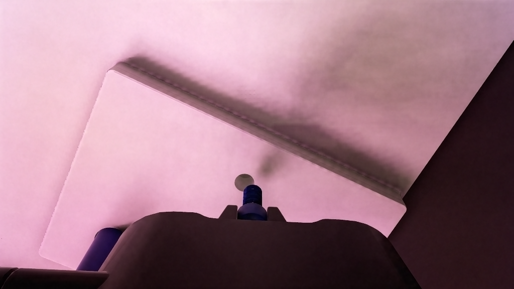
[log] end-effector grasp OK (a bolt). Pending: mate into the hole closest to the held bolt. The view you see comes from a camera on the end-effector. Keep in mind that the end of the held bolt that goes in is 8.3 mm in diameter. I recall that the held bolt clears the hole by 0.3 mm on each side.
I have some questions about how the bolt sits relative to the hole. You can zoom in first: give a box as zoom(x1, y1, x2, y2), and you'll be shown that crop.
zoom(200, 130, 300, 230)
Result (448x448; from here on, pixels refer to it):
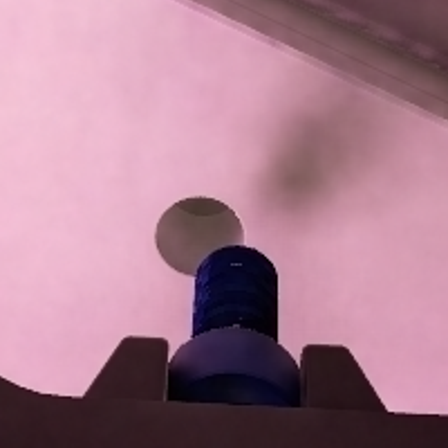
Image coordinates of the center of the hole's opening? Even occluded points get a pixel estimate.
(200, 237)
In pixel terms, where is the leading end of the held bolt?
(236, 279)
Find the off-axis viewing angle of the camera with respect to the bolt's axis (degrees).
28°
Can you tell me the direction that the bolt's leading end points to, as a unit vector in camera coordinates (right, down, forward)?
[0.02, -0.38, 0.93]
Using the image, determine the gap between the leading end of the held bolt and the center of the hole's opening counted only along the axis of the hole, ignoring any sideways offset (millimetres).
8.5 mm
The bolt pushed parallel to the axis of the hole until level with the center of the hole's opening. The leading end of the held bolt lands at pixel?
(237, 240)
